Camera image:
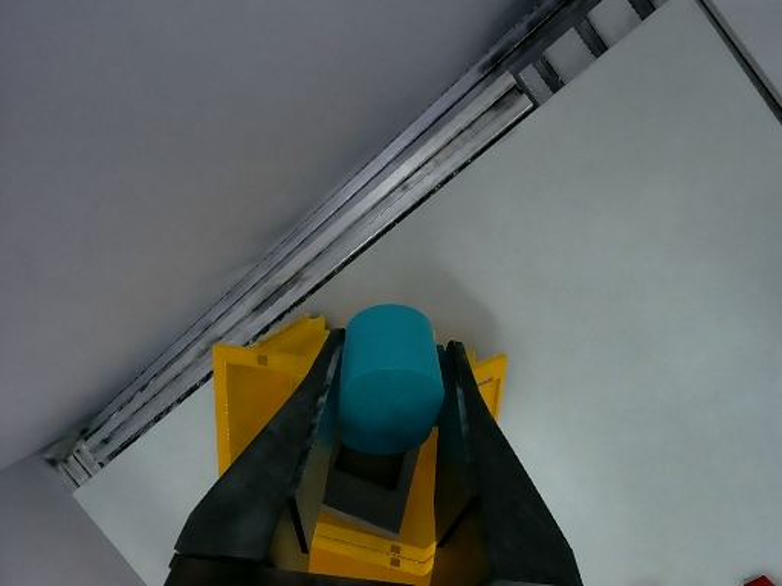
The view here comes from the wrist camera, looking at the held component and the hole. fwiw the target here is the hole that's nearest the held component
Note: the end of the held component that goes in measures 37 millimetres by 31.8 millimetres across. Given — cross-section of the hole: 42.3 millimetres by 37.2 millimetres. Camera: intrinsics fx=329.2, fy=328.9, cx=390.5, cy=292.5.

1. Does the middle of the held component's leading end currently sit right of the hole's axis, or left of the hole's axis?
Right
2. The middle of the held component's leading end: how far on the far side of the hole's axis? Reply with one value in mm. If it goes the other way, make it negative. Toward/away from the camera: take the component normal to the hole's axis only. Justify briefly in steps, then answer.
Leading end at [380, 421], hole at [372, 448]
Gap along the axis ≈ 64.3 mm
Pushed straight in, it lands at [374, 466]
Its miss has a component of 17.0 px toward the camera
Scale that way ≈ 1.66 px/mm
Offset = 17.0 / 1.66 = 10.2 mm
Answer: -10.2
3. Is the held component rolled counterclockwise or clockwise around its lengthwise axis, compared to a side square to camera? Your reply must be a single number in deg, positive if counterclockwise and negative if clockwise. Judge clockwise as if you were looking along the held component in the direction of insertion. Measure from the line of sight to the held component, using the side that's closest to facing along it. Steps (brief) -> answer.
Across its leading end, its midline runs from [365, 421] to [396, 421]
Square to the camera, that would run from [365, 418] to [396, 424]
So it's rolled about 10° counterclockwise
Answer: 10
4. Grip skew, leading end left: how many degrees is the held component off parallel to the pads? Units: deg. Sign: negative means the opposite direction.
1
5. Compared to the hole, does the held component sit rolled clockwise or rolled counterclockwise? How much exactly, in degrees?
Counterclockwise, 19°
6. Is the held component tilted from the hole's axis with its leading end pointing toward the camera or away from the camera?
Toward
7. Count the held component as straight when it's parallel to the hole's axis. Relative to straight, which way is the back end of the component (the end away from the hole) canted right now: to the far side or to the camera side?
Far side
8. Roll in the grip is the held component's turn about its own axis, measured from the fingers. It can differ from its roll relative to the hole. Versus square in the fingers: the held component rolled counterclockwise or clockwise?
Counterclockwise
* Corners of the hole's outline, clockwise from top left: [353, 412], [411, 432], [394, 491], [330, 466]
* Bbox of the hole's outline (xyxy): [330, 412, 411, 491]
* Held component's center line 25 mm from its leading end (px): [385, 392]
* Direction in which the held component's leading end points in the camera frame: [-0.10, 0.76, 0.64]
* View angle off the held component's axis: 29°
